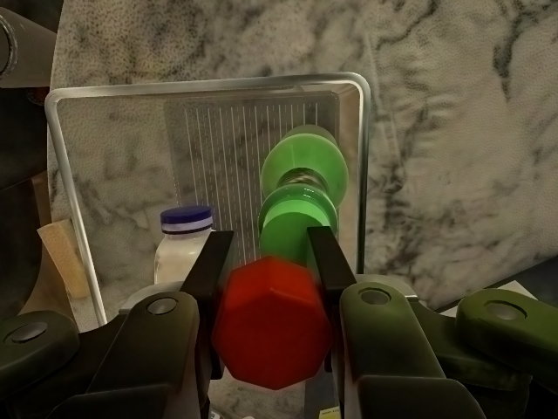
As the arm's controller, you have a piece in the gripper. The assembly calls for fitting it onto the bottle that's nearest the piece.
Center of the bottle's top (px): (294, 245)
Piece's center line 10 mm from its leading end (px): (272, 332)
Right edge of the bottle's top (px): (330, 252)
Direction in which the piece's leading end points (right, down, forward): [-0.02, -0.30, 0.95]
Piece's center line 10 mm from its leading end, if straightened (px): (265, 333)
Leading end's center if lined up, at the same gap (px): (286, 296)
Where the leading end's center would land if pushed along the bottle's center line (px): (283, 252)

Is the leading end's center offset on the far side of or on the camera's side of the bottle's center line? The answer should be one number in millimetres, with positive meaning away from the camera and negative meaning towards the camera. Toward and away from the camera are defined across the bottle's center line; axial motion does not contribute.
2.8
